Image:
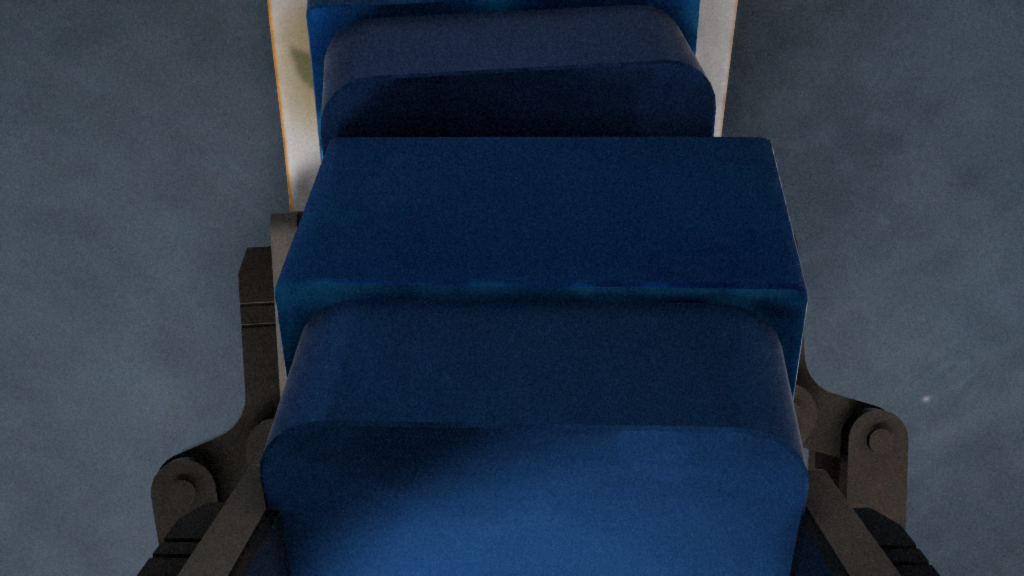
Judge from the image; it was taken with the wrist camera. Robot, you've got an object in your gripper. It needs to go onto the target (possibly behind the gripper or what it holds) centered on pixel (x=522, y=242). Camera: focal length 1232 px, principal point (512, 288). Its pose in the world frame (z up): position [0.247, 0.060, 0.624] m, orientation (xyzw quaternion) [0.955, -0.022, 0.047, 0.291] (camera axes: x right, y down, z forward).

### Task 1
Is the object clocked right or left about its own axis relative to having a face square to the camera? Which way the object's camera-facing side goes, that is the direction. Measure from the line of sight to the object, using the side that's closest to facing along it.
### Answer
Left

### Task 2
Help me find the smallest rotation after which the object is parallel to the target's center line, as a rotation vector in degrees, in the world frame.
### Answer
[-1, 9, 0]

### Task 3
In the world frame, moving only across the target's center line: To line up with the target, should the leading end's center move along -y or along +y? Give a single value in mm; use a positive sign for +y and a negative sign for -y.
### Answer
10

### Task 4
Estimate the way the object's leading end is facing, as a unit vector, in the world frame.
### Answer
[0.16, 0.01, -0.99]

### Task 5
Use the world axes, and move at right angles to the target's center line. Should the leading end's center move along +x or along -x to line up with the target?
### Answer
-x

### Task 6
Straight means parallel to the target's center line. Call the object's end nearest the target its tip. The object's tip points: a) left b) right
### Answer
b

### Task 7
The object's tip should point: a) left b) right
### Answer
a

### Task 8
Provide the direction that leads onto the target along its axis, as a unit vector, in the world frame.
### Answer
[0.00, 0.00, -1.00]

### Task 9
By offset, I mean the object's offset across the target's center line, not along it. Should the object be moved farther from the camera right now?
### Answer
No

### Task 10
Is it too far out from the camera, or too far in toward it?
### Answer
Too far out from the camera, 10 mm.

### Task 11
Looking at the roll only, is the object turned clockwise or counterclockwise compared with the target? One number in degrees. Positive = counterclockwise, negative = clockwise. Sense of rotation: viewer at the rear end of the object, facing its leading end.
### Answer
1

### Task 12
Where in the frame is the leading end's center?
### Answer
(548, 318)

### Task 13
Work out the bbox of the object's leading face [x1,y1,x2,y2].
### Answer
[325, 135, 773, 473]

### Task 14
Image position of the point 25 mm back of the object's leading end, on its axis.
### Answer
(543, 423)

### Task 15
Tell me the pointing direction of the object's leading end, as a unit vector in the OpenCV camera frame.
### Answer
[0.05, -0.57, 0.82]

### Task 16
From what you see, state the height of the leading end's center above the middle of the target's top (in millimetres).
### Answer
7

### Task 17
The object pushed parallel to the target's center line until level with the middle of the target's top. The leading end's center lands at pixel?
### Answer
(543, 292)
